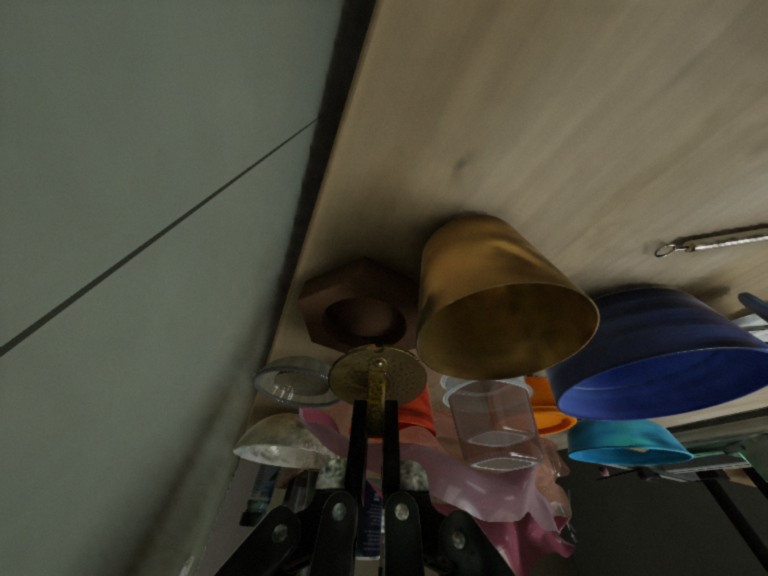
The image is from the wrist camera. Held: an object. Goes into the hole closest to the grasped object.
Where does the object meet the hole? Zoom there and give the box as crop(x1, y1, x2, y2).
crop(220, 240, 490, 510)
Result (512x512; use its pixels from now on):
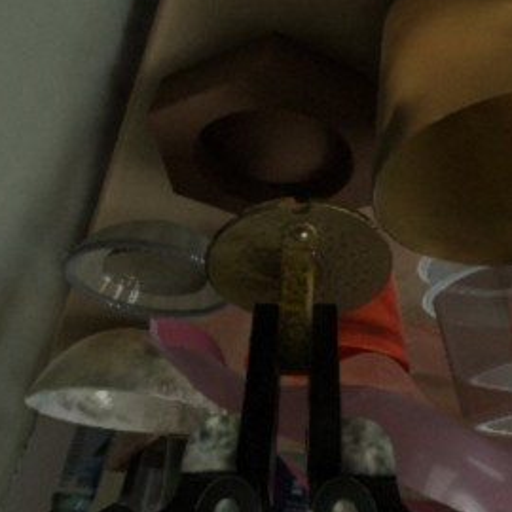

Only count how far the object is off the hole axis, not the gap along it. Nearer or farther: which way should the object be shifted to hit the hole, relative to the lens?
Nearer

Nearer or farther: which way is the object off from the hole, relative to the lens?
Farther

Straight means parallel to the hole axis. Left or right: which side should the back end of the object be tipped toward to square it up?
Left

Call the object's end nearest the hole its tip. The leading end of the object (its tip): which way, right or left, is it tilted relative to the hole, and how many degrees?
Left, 3.6°

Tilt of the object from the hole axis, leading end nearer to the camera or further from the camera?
further

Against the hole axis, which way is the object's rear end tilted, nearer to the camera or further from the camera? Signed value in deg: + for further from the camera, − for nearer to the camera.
-12.1

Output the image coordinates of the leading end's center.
(299, 259)

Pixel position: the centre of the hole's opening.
(273, 164)

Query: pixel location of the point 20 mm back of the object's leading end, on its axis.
(301, 318)

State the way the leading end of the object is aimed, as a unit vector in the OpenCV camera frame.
[-0.04, -0.54, 0.84]

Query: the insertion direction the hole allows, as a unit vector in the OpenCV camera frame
[0.04, -0.70, 0.71]

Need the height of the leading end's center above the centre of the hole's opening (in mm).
34.3

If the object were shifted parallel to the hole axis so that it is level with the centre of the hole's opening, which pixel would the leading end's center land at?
(304, 171)

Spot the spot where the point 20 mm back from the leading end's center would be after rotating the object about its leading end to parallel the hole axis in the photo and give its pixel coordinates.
(295, 325)

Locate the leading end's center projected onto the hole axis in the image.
(262, 252)

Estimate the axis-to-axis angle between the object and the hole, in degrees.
12.6
